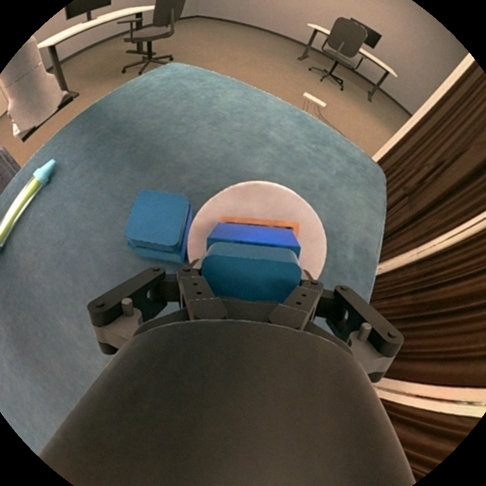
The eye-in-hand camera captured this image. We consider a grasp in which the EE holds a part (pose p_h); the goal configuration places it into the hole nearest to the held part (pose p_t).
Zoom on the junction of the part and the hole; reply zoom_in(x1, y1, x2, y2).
zoom_in(200, 190, 350, 340)
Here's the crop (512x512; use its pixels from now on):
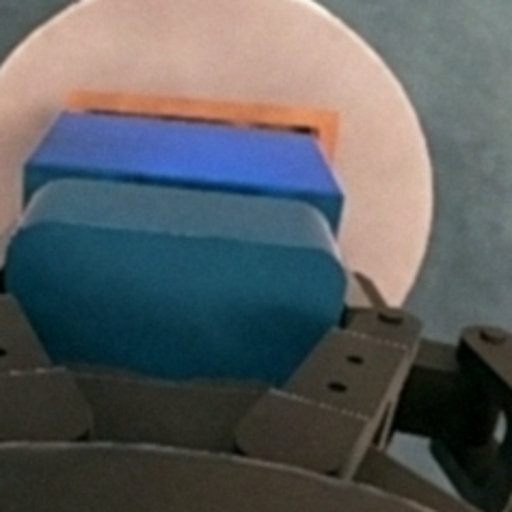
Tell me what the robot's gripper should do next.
Shift the part 4.3 mm to the right and 4.5 mm away from the viewer. Then push it straight in.
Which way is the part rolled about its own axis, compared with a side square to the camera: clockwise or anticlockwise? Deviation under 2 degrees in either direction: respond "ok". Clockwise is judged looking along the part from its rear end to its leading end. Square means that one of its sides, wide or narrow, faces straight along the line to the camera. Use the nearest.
ok
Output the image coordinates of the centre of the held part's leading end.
(175, 239)
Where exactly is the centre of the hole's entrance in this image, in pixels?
(193, 226)
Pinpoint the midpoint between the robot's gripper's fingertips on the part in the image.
(173, 276)
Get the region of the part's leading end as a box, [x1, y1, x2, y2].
[52, 109, 316, 351]
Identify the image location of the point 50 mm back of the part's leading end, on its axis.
(166, 354)
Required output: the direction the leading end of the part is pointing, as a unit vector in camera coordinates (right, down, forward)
[0.07, -0.36, 0.93]
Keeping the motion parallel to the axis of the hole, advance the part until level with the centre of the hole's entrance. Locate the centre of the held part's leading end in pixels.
(178, 210)
